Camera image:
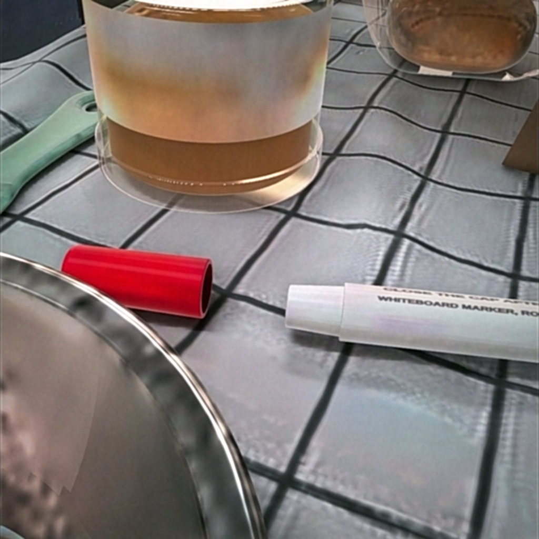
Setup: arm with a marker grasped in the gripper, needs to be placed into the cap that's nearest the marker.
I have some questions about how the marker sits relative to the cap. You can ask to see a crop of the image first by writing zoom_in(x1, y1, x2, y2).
zoom_in(130, 150, 440, 460)
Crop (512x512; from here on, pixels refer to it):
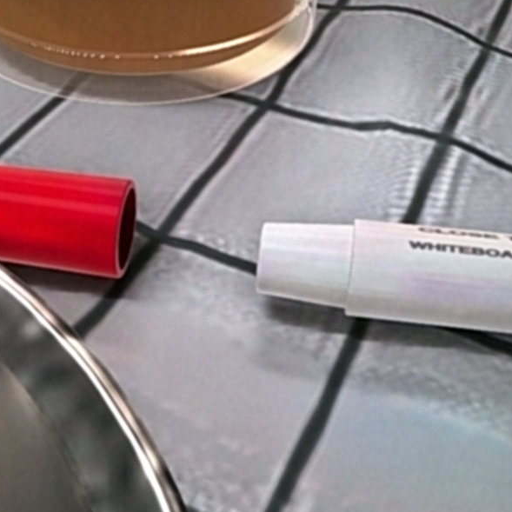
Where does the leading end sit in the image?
(260, 257)
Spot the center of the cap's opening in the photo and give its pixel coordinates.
(127, 228)
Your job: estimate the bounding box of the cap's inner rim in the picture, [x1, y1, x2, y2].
[117, 188, 135, 269]
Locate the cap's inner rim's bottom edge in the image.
(121, 270)
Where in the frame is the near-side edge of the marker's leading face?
(257, 257)
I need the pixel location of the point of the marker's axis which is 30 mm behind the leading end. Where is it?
(453, 277)
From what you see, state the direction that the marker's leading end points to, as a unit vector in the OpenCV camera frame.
[-0.99, -0.10, 0.11]
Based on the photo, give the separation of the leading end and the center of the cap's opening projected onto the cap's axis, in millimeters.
21.9 mm
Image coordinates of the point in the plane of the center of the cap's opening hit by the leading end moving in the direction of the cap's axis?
(123, 239)
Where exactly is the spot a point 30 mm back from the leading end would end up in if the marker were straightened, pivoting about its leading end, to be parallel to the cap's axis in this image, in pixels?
(452, 282)
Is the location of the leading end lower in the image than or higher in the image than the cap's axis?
lower
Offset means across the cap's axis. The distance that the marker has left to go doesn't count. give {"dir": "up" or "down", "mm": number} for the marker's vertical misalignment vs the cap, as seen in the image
{"dir": "down", "mm": 1.8}
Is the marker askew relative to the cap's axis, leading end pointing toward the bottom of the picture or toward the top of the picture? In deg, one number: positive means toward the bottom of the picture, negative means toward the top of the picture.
1
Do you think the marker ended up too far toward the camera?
Yes
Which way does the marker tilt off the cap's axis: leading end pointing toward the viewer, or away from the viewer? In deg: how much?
away, 2°
